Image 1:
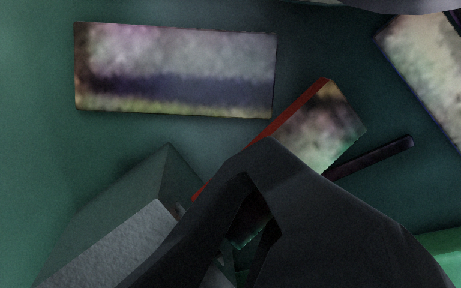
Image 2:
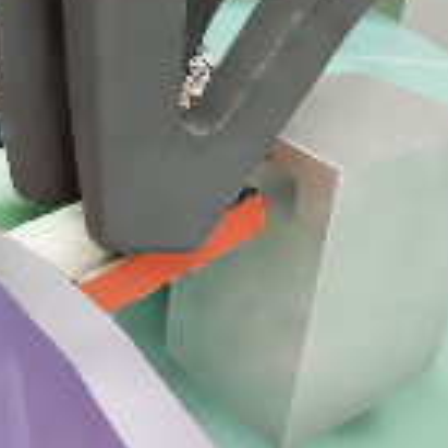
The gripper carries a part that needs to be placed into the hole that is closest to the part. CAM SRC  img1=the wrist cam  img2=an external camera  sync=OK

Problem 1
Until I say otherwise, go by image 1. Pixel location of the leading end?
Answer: (214, 225)

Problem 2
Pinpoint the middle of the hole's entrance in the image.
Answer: (200, 233)

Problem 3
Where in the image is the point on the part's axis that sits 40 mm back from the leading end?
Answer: (326, 121)

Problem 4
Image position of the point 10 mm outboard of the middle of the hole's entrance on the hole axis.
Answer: (231, 211)

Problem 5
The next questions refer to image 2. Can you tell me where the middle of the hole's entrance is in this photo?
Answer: (247, 174)

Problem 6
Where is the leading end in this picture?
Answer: (219, 192)

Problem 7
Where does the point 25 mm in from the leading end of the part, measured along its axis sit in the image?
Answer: (68, 264)

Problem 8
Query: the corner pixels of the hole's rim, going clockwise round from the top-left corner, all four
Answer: (208, 126), (299, 179), (291, 227), (202, 170)

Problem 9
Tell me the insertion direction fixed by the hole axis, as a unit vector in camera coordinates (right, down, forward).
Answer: [0.72, -0.08, 0.69]

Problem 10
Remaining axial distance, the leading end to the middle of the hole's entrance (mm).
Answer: 3.4 mm

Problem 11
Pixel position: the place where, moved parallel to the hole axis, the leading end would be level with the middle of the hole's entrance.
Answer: (237, 188)

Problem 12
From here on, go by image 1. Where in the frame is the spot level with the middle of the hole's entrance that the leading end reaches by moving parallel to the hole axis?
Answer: (203, 232)

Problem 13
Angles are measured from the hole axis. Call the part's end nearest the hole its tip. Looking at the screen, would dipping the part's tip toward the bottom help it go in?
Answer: No

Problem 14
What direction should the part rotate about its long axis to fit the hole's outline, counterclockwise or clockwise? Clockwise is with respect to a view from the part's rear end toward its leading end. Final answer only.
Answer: clockwise

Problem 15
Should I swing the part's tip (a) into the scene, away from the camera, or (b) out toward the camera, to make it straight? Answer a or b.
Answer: a

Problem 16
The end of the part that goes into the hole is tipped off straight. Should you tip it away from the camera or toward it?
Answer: away

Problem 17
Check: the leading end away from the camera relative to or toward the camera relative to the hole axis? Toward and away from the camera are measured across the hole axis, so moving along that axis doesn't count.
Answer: away

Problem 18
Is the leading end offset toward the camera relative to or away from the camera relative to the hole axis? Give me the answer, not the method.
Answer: away
